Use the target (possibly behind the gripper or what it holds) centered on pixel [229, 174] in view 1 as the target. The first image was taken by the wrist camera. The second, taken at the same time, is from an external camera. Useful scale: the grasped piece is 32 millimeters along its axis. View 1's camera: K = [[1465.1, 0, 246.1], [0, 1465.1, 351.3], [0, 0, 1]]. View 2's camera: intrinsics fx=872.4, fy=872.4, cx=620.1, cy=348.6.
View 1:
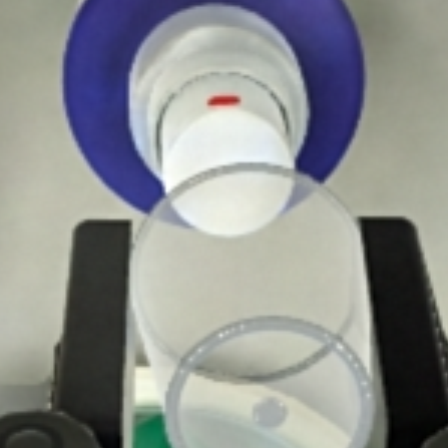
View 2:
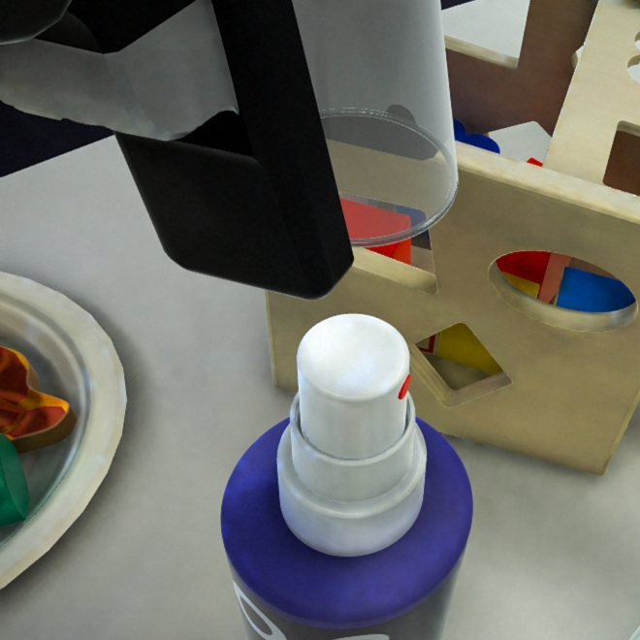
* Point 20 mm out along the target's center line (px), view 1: (237, 220)
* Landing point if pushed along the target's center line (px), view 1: (231, 176)
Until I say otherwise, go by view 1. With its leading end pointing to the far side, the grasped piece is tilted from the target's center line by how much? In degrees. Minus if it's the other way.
-4
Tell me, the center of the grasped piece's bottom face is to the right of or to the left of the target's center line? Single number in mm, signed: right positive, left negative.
0.2
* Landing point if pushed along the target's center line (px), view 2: (352, 354)
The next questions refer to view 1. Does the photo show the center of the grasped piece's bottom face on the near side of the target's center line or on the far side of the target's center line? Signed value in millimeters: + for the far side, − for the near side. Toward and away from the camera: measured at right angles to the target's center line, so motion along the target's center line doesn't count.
0.3
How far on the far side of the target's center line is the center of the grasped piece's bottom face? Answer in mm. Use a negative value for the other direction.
0.3
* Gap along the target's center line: 38.6 mm
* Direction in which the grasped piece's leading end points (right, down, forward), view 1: [-0.06, -0.44, 0.89]
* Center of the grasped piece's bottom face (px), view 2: (355, 176)
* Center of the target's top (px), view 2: (354, 353)
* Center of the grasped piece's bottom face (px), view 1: (248, 275)
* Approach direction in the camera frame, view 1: [-0.06, -0.39, 0.92]
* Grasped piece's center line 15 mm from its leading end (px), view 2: (349, 76)
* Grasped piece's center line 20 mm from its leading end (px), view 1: (261, 357)
